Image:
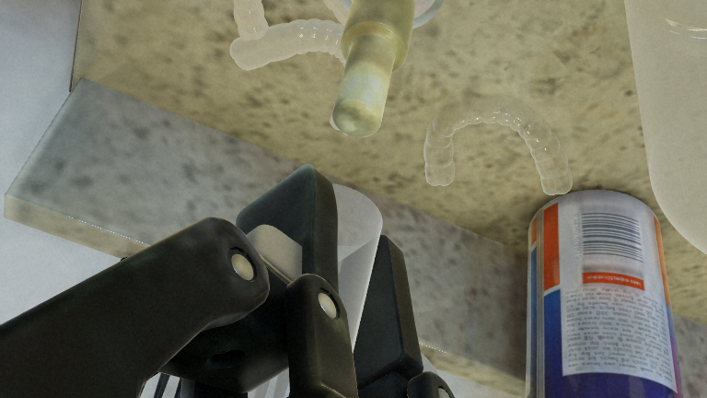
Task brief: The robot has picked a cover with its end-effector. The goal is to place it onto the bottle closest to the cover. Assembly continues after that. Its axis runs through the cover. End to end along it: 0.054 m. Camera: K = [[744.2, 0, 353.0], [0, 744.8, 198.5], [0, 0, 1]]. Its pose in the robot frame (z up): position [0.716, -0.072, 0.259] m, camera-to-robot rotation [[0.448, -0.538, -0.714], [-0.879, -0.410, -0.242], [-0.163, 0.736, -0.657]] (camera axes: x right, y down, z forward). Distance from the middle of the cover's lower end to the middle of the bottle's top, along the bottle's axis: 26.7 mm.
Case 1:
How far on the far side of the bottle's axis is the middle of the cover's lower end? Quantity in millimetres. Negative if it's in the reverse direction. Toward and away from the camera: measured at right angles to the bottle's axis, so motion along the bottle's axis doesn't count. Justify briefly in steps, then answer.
Leading end at (335, 215), bottle at (355, 121)
Gap along the axis ≈ 26.7 mm
Pushed straight on, it lands at (354, 134)
Its miss has a component of 12.8 px away from the camera
Scale that way ≈ 2.98 px/mm
Offset = 12.8 / 2.98 = 4.3 mm
Answer: 4.3
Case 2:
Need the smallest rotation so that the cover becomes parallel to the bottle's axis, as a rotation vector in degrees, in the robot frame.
[1, 1, 0]
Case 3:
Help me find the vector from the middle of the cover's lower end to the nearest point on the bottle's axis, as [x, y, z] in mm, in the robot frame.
[4.0, 1.7, 0.0]
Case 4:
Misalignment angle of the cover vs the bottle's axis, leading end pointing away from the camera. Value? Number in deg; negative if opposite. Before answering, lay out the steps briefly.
Leading end at (335, 215)
10 mm back along its center line: (326, 250)
If it were straight, that would be at (327, 250)
The difference has a component of 0.1 px away from the camera
At about 2.81 px/mm, that's 0.1 / 2.81 = 0.0 mm
Its back end leans asin(0.0 / 10) = 0° that way
Answer: 0
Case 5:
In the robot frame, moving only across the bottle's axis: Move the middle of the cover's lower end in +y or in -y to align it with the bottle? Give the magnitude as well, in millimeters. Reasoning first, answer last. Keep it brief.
Move right ≈ -0.5 mm, along [0.30, -0.96, 0.00]
Move away from the camera ≈ -4.3 mm, along [-0.96, -0.30, 0.00]
y: -0.5 × -0.96 + -4.3 × -0.3 = 1.8 mm
Answer: +y, 1.8 mm
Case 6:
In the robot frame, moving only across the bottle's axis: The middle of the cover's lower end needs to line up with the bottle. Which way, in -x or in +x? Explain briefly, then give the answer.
Move right ≈ -0.5 mm, along [0.30, -0.96, 0.00]
Move away from the camera ≈ -4.3 mm, along [-0.96, -0.30, 0.00]
x: -0.5 × 0.3 + -4.3 × -0.96 = 4.0 mm
Answer: +x
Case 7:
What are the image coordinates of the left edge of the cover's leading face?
(288, 204)
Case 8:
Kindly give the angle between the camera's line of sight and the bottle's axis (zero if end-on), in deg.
43°
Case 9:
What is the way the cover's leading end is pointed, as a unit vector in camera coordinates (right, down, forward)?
[0.18, -0.74, 0.65]
